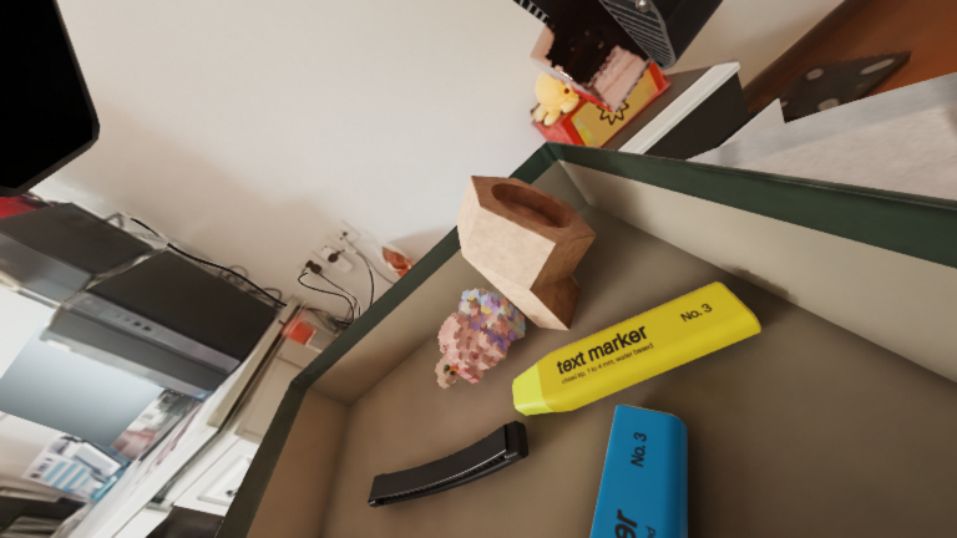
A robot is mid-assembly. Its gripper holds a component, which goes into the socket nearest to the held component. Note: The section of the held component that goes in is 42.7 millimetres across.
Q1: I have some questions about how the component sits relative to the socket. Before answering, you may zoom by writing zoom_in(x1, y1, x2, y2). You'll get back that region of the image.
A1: zoom_in(360, 0, 720, 360)
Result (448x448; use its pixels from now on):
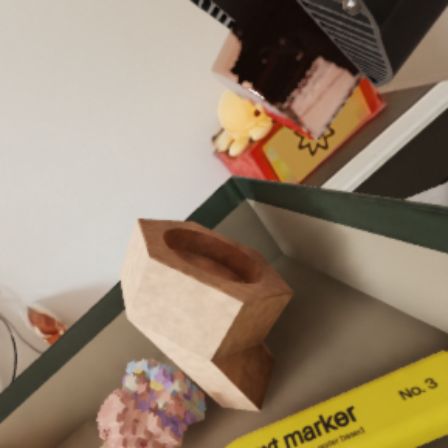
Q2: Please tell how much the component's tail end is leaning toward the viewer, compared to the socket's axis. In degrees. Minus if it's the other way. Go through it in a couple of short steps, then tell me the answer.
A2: If it were straight, the component would be seen about 91° from end-on
It's seen about 94° from end-on
Its tail end leans 94 - 91 = 3° away from the viewer, so its leading end points toward the viewer
Final answer: -3
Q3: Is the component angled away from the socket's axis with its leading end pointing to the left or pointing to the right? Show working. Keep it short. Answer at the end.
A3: Leading end at (263, 108)
20 mm back along its center line: (304, 39)
If it were straight, that would be at (296, 34)
The difference has a component of 9.4 px to the right
At about 3.3 px/mm, that's 9.4 / 3.3 = 2.8 mm
Its tail end leans asin(2.8 / 20) = 8° that way, so its leading end points to the left
Final answer: Left
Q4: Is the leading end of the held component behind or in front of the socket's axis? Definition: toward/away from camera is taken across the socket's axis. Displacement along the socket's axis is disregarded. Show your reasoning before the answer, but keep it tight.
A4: Leading end at (263, 108), socket at (213, 253)
Gap along the axis ≈ 53.2 mm
Pushed straight in, it lands at (199, 251)
Its miss has a component of 3.3 px toward the viewer
Scale that way ≈ 0.79 px/mm
Offset = 3.3 / 0.79 = 4.2 mm
Final answer: In front
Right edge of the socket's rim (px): (263, 275)
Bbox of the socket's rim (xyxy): [163, 228, 263, 283]
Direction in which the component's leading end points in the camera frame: [-0.46, 0.72, 0.52]
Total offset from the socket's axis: 7.2 mm
